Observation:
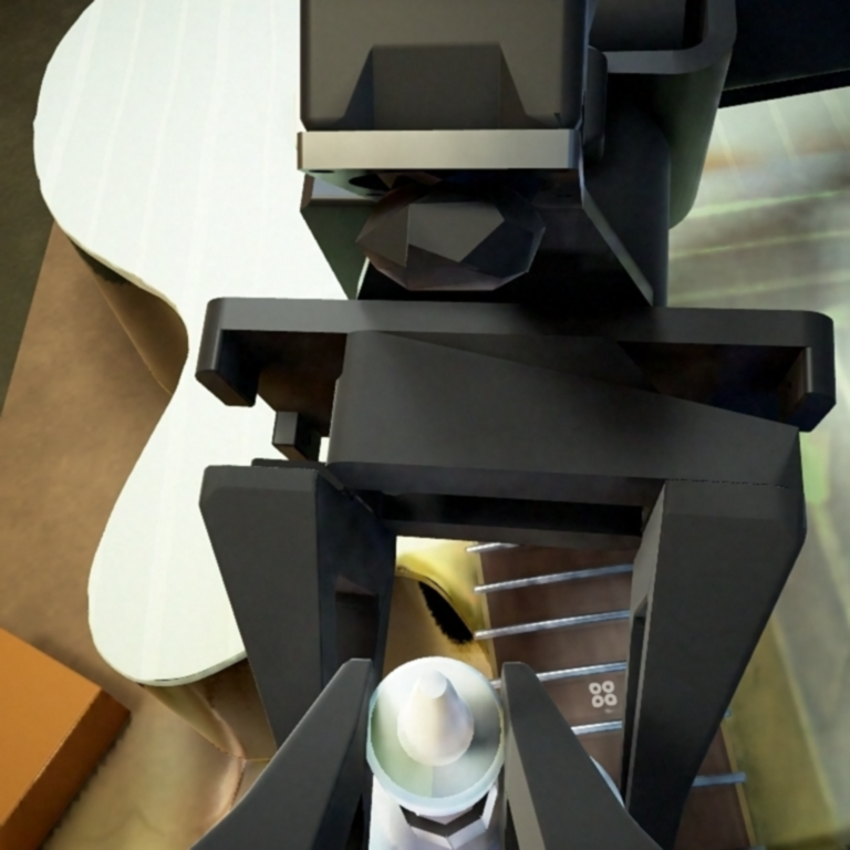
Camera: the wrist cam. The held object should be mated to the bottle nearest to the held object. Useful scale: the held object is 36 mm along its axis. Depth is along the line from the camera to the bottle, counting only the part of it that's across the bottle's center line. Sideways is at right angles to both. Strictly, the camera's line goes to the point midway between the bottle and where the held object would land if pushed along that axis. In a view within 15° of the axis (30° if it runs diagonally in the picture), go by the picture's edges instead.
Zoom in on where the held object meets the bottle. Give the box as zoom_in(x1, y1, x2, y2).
zoom_in(230, 430, 650, 850)
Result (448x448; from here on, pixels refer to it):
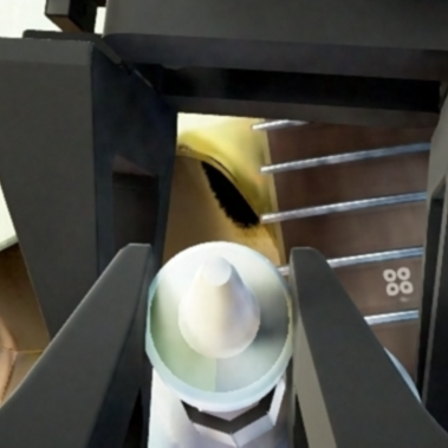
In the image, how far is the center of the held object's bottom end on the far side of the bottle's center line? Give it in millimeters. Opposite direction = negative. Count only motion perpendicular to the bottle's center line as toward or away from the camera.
3.5
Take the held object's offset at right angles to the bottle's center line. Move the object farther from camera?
No
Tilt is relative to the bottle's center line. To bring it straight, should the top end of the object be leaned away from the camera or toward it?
Lean it 9 degrees away from the camera.
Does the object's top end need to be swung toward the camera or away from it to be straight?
The top end needs to be swung away from the camera.
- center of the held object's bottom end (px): (220, 333)
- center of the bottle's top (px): (226, 375)
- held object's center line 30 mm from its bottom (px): (217, 283)
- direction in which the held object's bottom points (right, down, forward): [0.02, 0.45, 0.89]
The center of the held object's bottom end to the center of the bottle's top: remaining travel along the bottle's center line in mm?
Hard to tell when looking along the axis: probably 0 to 7 mm. A side view would help.
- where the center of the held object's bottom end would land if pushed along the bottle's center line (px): (223, 342)
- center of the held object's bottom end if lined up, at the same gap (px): (222, 367)
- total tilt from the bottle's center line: 10°
